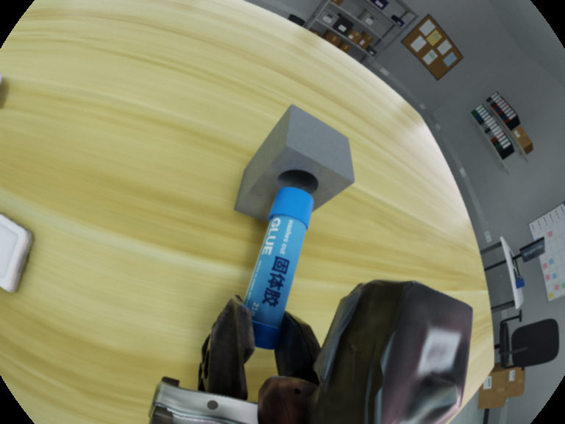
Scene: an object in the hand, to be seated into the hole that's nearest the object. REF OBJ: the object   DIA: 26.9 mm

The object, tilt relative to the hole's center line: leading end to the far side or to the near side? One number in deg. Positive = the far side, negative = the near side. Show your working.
Leading end at (295, 198)
50 mm back along its center line: (275, 266)
If it were straight, that would be at (289, 267)
The difference has a component of 1.8 px to the far side
At about 0.52 px/mm, that's 1.8 / 0.52 = 3.5 mm
Its rear end leans asin(3.5 / 50) = 4° that way, so its leading end points to the near side
=> -4
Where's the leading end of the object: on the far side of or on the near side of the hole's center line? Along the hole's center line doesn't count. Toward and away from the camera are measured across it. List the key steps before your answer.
Leading end at (295, 198), hole at (297, 183)
Gap along the axis ≈ 5.7 mm
Pushed straight in, it lands at (295, 191)
Its miss has a component of 7.7 px to the far side
Scale that way ≈ 0.9 px/mm
Offset = 7.7 / 0.9 = 8.6 mm
=> Far side
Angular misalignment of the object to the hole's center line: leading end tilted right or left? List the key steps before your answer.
Leading end at (295, 198)
50 mm back along its center line: (275, 266)
If it were straight, that would be at (289, 267)
The difference has a component of 14.5 px left
At about 1.69 px/mm, that's 14.5 / 1.69 = 8.6 mm
Its rear end leans asin(8.6 / 50) = 10° that way, so its leading end points right
=> Right
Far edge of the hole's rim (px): (296, 196)
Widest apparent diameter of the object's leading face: 38 px
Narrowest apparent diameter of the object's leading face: 20 px
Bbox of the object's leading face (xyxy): [277, 186, 314, 208]
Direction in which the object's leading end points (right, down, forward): [0.27, -0.85, 0.45]
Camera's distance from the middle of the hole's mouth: 15.2 cm
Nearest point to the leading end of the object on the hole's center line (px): (296, 190)
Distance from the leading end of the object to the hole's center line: 8.6 mm
